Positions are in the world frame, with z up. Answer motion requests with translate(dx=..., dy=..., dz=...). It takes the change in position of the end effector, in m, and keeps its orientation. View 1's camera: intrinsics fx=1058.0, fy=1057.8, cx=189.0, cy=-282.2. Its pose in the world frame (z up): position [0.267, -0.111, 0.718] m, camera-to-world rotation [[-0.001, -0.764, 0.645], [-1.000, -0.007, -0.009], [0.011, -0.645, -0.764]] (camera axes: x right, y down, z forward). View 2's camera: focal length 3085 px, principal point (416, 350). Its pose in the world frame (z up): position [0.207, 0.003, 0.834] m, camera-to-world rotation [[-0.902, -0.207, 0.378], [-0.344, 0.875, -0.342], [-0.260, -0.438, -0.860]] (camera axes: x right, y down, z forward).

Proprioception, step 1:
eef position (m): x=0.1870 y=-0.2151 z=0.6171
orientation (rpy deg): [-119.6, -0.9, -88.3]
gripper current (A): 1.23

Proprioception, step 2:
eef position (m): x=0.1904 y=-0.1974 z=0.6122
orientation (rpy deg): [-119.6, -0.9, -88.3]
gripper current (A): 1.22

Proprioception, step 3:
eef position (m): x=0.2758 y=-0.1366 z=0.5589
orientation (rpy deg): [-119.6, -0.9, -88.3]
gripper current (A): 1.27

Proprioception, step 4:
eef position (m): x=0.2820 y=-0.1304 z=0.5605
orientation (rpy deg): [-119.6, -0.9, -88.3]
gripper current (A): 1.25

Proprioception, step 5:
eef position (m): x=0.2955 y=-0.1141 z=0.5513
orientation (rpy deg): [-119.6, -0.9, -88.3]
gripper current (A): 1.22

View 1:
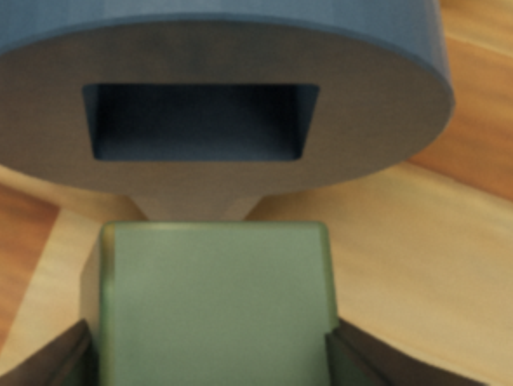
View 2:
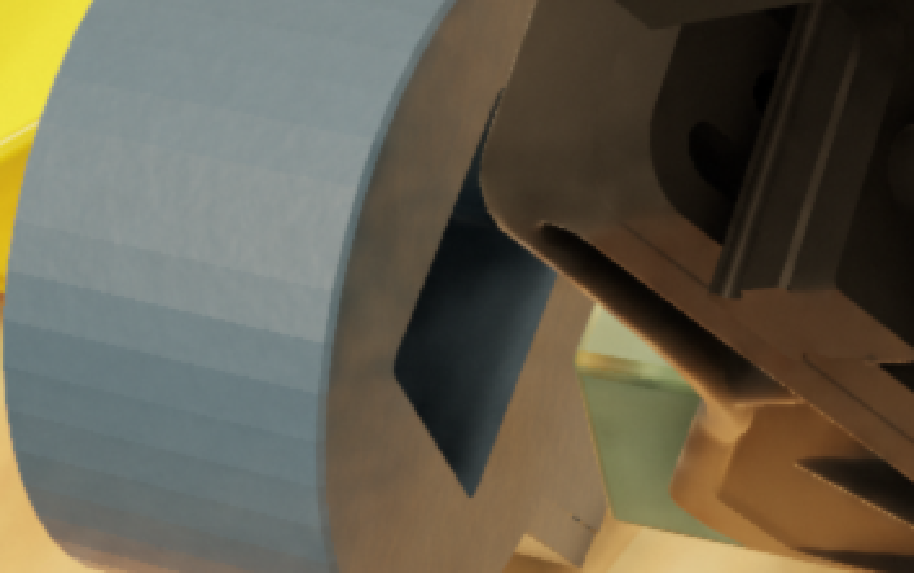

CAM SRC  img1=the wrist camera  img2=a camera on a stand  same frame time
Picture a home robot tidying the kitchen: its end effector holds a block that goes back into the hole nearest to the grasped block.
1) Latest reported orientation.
[-119.6, -0.9, -88.3]
